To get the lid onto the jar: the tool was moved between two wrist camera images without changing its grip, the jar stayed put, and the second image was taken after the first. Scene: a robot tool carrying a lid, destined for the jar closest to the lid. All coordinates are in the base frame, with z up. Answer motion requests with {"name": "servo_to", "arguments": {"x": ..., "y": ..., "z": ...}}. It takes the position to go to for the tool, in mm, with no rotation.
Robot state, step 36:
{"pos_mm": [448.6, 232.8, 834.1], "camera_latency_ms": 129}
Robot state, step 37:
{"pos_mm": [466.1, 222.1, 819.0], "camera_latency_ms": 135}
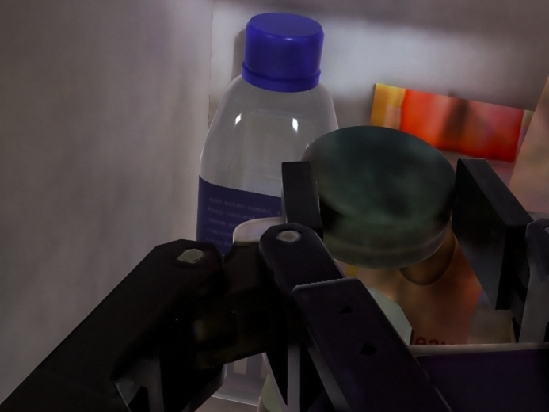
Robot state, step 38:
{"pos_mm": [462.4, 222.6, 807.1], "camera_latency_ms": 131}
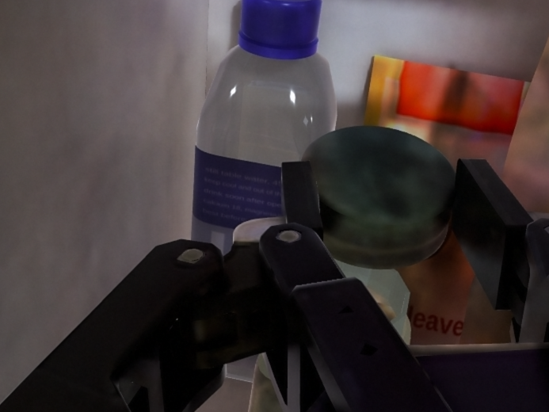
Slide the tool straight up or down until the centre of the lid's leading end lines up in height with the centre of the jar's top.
{"name": "servo_to", "arguments": {"x": 462.4, "y": 222.6, "z": 775.2}}

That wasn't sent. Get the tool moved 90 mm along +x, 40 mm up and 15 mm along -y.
{"name": "servo_to", "arguments": {"x": 552.4, "y": 207.6, "z": 847.1}}

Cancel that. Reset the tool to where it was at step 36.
{"name": "servo_to", "arguments": {"x": 448.6, "y": 232.8, "z": 834.1}}
